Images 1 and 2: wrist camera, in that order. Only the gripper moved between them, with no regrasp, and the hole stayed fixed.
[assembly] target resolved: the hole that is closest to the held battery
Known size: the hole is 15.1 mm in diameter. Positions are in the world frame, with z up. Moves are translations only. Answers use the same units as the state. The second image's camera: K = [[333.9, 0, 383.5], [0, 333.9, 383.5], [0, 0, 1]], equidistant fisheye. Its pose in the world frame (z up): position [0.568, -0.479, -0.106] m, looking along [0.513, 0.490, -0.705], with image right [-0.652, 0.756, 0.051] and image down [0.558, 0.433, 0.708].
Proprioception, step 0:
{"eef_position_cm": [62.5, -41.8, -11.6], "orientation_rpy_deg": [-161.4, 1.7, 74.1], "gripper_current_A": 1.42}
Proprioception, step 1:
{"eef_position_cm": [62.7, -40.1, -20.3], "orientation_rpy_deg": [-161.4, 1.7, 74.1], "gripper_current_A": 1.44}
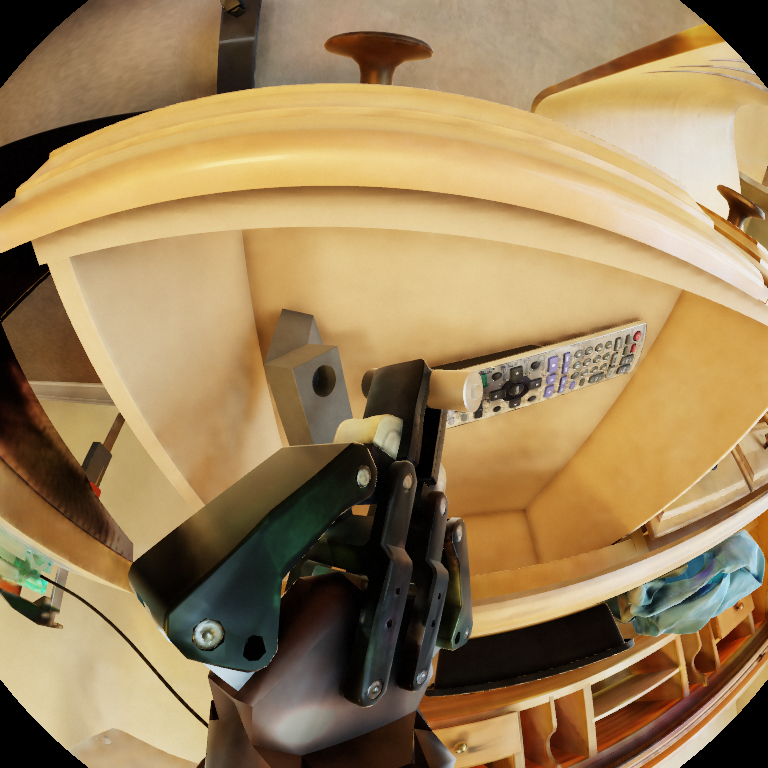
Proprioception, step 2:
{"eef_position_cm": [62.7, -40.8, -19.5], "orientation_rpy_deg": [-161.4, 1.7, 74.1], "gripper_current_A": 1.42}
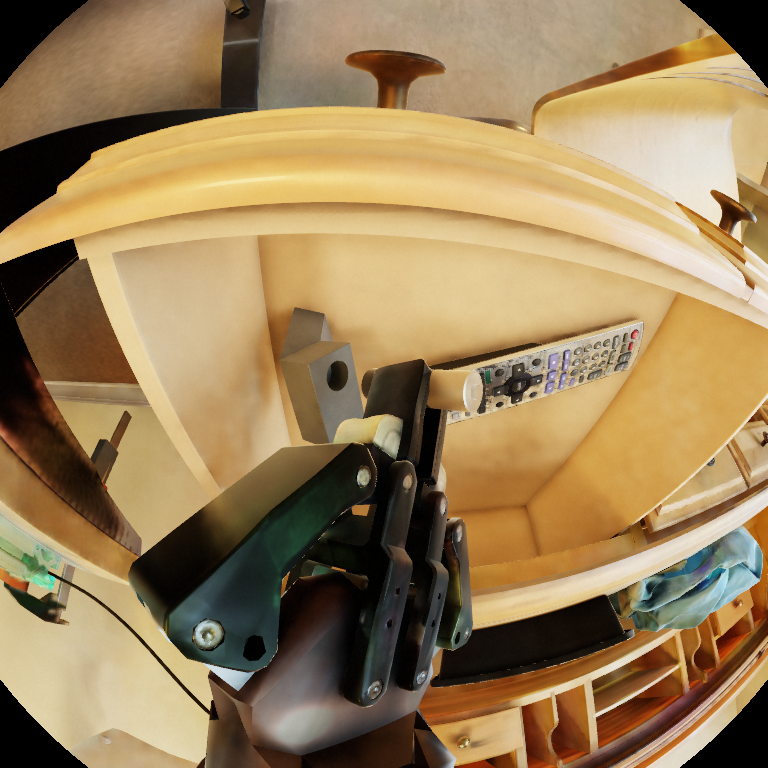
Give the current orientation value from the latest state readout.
[-161.4, 1.7, 74.1]
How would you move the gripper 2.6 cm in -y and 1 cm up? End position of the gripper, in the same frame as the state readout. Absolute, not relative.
[62.7, -43.4, -18.5]
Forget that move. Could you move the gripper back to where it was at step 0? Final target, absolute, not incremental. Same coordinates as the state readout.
[62.5, -41.8, -11.6]
